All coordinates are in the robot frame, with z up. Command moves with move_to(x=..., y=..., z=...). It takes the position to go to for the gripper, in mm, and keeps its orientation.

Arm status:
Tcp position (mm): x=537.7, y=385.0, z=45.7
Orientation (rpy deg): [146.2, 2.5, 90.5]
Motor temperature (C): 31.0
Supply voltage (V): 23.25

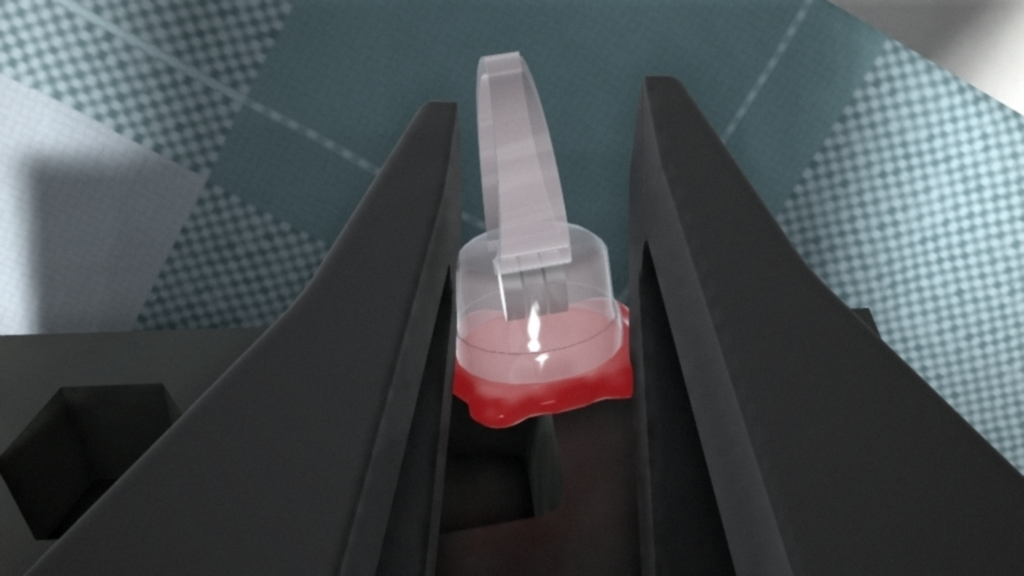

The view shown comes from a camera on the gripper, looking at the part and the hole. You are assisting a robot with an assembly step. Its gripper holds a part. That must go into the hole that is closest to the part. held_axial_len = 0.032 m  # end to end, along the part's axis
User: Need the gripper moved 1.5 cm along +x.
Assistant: move_to(x=552.7, y=385.0, z=45.7)
